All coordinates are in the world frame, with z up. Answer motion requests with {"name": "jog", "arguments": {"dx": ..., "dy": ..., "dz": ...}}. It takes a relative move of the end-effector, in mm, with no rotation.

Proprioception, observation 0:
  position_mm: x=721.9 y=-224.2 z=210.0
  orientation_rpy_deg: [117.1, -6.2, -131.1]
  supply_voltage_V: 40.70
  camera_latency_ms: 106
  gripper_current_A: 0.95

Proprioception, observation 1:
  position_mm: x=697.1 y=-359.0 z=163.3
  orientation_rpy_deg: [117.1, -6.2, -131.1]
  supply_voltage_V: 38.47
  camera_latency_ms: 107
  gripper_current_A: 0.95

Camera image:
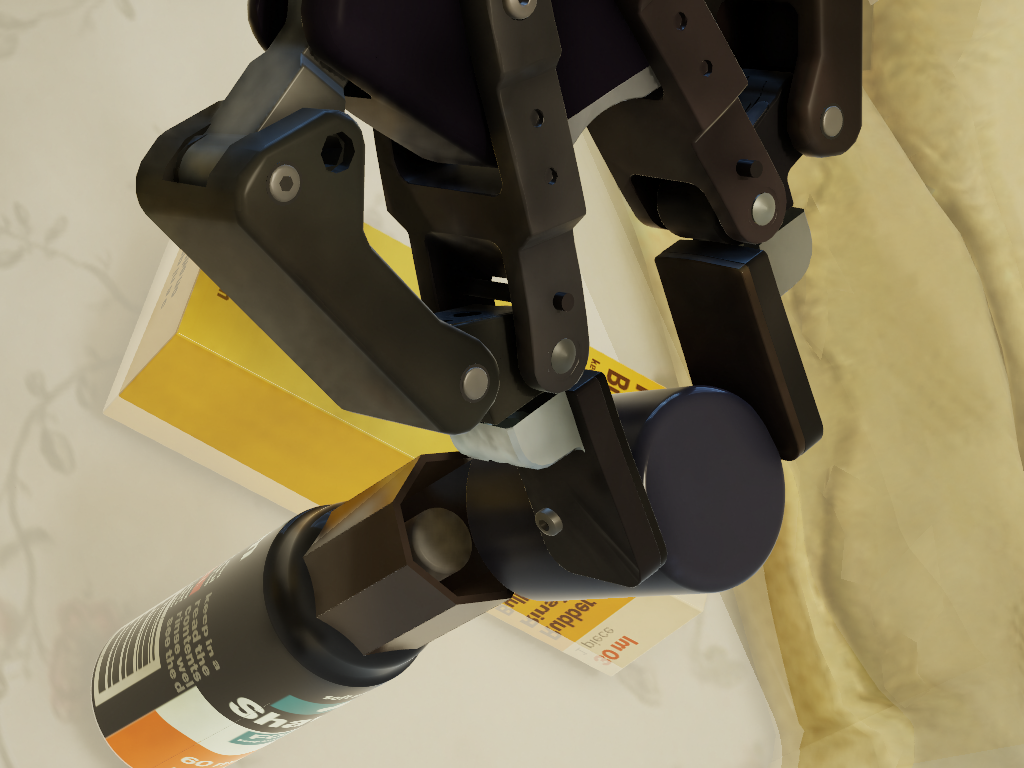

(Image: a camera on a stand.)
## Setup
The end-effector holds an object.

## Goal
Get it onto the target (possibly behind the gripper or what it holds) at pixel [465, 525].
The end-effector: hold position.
{"name": "jog", "arguments": {"dx": 0.0, "dy": 0.0, "dz": 0.0}}
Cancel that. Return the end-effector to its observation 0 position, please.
{"name": "jog", "arguments": {"dx": 24.8, "dy": 134.8, "dz": 46.7}}
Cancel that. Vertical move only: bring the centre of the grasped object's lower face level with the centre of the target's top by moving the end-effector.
{"name": "jog", "arguments": {"dx": 0.0, "dy": 0.0, "dz": -5.1}}
